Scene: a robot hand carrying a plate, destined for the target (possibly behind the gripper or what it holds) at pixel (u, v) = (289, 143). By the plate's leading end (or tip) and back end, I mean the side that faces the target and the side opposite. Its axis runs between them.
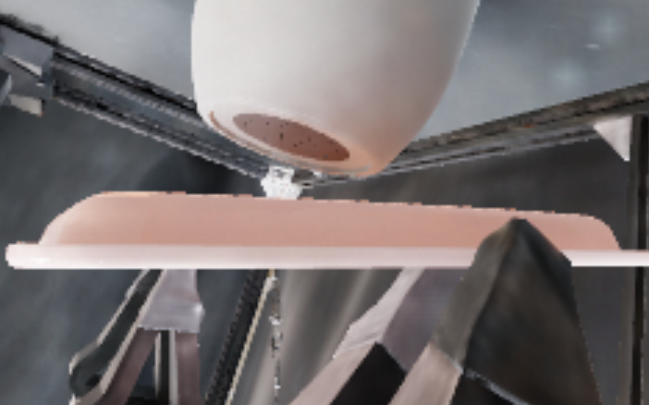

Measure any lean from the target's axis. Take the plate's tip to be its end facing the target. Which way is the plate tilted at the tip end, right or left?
Left
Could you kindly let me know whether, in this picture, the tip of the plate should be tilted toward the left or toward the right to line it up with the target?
The tip should be tilted toward the right.
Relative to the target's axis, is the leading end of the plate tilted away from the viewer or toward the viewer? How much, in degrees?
toward, 4°
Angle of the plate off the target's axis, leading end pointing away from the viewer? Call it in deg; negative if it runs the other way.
-4
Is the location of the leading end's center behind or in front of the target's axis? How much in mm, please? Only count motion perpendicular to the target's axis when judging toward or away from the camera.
Unclear from this view: probably between 18.0 mm in front and 1.0 mm behind. I'd look again from closer, or from another side.
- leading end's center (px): [266, 219]
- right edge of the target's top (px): [380, 173]
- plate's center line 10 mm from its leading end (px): [264, 250]
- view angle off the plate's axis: 88°
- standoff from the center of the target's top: 30.8 mm
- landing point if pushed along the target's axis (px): [295, 136]
